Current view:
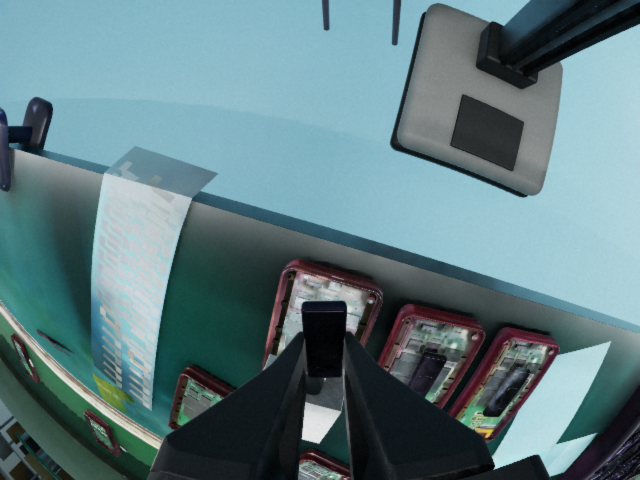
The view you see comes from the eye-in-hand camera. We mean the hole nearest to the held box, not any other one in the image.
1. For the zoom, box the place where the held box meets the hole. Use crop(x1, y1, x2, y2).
crop(240, 240, 410, 410)
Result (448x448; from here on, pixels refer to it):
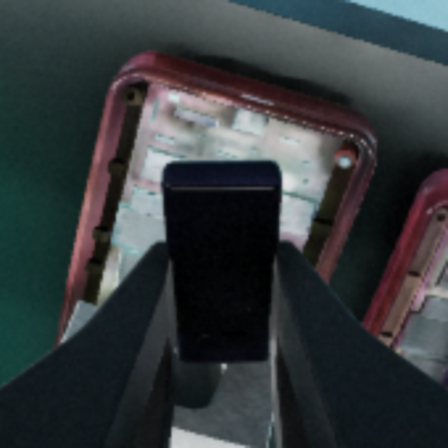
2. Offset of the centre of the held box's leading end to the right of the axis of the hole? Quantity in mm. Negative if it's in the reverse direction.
+8.2
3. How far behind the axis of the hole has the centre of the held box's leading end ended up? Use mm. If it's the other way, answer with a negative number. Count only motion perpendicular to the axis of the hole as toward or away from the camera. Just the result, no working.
+6.6
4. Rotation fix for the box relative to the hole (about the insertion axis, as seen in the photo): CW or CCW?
CW
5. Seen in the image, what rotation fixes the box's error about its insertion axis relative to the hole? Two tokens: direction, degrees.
clockwise 12
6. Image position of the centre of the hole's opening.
[165, 372]
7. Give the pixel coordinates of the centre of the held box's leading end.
[223, 353]
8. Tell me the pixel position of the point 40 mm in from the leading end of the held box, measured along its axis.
[222, 200]
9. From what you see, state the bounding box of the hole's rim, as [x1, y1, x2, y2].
[103, 333, 227, 409]
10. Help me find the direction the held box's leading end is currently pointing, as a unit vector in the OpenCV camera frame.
[0.02, 0.85, 0.52]
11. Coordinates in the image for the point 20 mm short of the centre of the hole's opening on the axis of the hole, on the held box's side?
[185, 310]
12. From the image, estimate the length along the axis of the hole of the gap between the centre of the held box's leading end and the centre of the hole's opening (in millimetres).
2.0 mm
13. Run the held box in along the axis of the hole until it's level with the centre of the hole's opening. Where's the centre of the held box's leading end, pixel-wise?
[221, 359]
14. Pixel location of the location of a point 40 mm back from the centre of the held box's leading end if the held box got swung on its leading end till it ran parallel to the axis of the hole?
[285, 205]
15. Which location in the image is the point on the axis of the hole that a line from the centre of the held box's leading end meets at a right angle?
[167, 367]
